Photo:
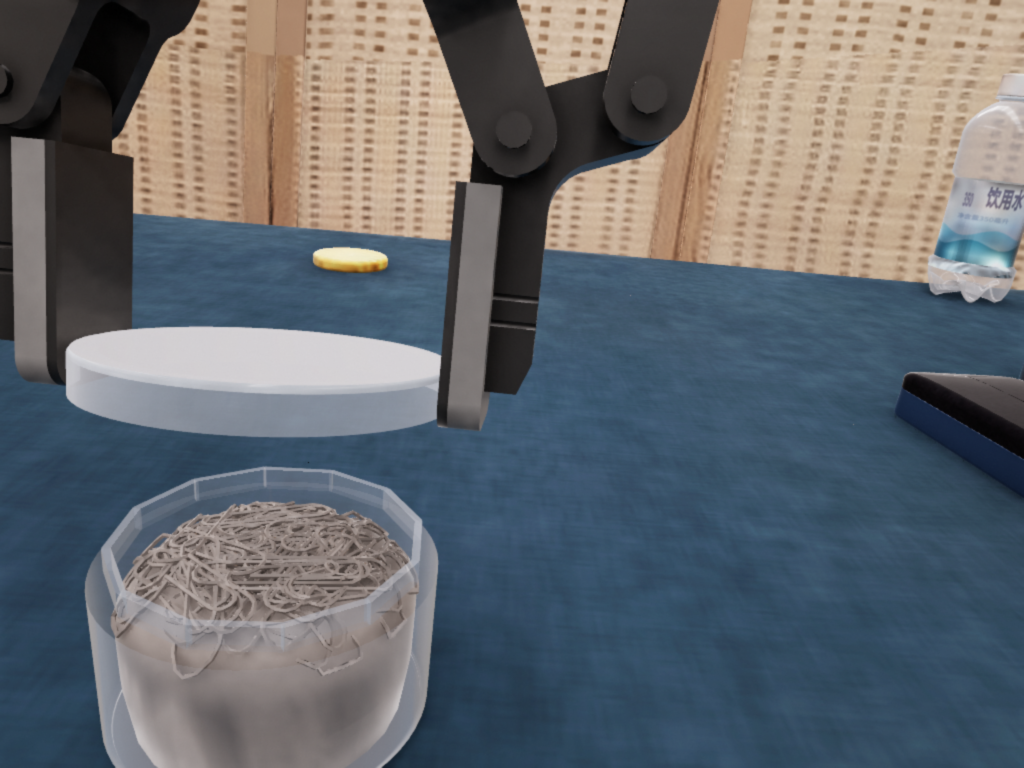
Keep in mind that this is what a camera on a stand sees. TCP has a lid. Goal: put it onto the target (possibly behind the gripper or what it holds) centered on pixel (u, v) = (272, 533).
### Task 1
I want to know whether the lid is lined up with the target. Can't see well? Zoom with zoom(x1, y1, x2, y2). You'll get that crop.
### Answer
zoom(0, 198, 570, 768)
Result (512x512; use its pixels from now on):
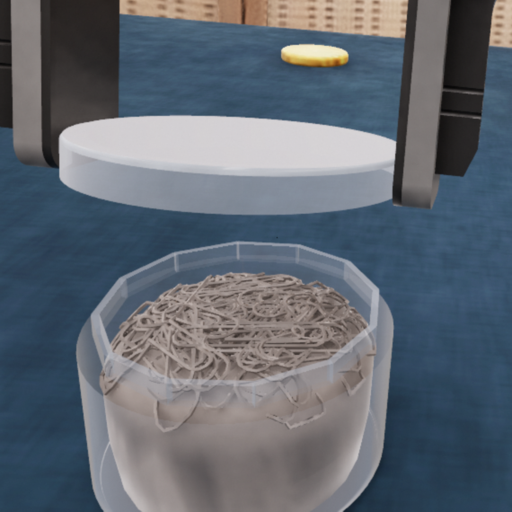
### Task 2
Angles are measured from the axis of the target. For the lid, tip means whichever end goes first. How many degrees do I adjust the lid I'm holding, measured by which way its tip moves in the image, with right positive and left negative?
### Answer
3°
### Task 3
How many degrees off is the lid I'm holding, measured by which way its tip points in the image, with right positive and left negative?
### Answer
-3°
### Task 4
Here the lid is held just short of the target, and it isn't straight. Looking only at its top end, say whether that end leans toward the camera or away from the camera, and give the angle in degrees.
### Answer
Away from the camera, 9°
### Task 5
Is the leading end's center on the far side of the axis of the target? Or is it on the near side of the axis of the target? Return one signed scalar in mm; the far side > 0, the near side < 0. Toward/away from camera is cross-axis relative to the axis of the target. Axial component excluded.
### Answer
2.6
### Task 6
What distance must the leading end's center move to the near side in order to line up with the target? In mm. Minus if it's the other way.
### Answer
2.6
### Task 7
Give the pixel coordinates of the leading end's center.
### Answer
[243, 174]
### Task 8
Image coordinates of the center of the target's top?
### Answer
[244, 301]
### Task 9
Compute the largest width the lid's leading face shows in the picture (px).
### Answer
344
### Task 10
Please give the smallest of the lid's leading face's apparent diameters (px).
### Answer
67
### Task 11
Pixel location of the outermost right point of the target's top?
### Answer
[379, 292]
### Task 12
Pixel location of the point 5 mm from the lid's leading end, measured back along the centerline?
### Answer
[245, 147]
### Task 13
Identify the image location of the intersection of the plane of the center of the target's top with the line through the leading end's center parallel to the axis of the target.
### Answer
[245, 294]
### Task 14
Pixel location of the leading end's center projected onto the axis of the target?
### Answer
[243, 179]
